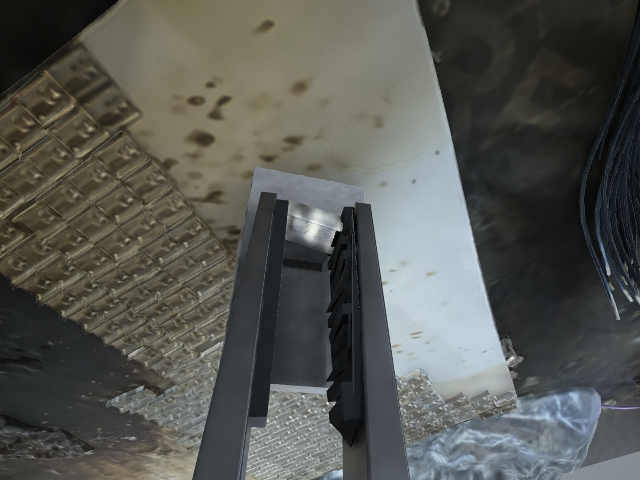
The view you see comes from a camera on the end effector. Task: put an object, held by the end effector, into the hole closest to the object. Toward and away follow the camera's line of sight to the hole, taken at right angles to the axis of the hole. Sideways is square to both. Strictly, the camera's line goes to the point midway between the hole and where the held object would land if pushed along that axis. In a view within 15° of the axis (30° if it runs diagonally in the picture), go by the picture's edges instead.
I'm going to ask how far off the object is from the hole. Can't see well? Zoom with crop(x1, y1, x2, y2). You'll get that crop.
crop(240, 180, 370, 310)
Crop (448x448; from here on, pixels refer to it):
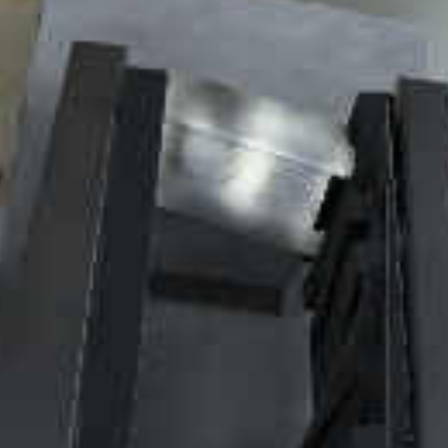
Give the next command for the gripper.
Tilt the object's tail end 7 deg right and 3 deg closer to the camera, pivoting on its leading end. Roll it 15 deg counterclockwise, as seen from its tail end. Shift the object 0.7 mm closer to the camera. Then push it straight in.
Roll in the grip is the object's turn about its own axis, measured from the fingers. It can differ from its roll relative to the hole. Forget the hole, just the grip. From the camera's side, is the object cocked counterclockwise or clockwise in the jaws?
clockwise
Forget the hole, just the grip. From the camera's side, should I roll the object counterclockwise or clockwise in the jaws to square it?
counterclockwise
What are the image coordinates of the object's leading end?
x=235, y=211
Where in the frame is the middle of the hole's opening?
x=209, y=273
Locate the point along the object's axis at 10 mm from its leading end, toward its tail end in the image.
x=250, y=138
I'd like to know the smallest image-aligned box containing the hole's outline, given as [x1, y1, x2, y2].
[107, 227, 305, 319]
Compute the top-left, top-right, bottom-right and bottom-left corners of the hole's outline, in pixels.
x=115, y=227, x=305, y=255, x=303, y=319, x=107, y=292
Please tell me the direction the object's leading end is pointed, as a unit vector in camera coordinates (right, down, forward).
[-0.14, 0.54, 0.83]
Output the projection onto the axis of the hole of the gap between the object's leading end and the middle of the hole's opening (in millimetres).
10.9 mm
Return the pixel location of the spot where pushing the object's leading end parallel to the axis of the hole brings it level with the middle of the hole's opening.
x=209, y=265
